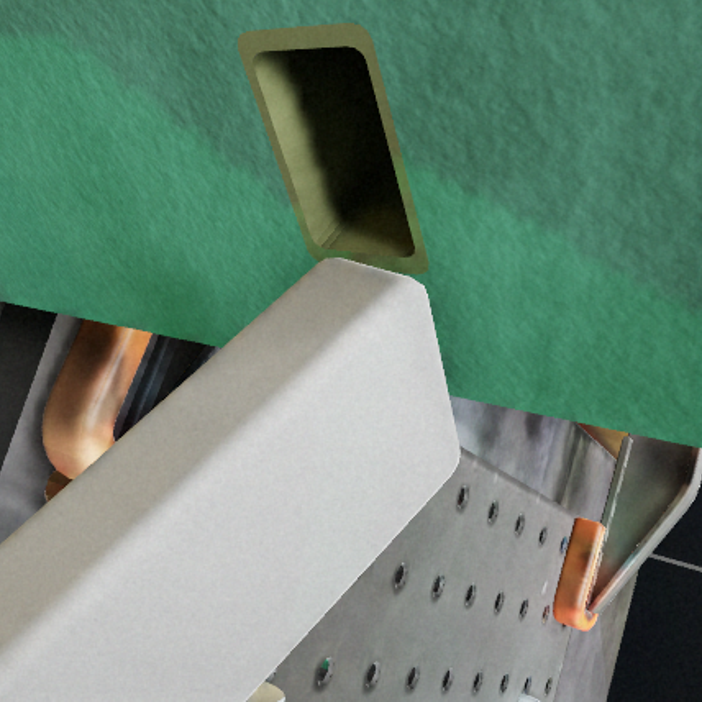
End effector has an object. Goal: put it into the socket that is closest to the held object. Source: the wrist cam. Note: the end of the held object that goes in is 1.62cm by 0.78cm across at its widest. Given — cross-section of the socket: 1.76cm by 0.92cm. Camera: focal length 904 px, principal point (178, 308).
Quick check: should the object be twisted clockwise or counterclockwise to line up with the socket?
clockwise
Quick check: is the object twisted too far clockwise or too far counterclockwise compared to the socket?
counterclockwise
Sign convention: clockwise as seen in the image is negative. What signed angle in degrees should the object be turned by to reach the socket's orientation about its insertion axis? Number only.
-1.8
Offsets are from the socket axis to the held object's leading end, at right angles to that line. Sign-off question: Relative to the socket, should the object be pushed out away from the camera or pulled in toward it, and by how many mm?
In toward the camera, 1 mm
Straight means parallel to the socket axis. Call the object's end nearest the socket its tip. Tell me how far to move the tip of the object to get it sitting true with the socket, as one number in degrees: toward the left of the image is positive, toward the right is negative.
9.7°
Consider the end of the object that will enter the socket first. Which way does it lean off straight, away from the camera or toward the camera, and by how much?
Toward the camera, 7.7°
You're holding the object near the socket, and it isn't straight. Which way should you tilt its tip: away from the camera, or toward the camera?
away
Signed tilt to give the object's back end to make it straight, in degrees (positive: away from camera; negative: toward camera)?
-7.7°
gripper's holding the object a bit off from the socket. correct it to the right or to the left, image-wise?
to the left
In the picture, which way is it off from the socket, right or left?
right
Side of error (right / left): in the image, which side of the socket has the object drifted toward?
Right
